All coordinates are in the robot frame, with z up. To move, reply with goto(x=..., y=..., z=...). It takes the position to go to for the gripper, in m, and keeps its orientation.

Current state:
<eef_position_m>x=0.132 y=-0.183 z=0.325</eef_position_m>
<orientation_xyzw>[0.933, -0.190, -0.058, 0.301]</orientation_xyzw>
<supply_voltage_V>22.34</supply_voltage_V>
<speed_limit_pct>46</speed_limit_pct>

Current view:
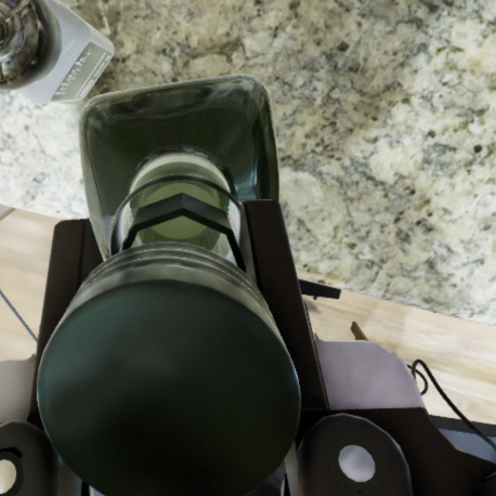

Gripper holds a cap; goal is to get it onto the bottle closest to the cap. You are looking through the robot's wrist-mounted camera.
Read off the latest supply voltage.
22.34 V

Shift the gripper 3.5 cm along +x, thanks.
goto(x=0.167, y=-0.183, z=0.325)
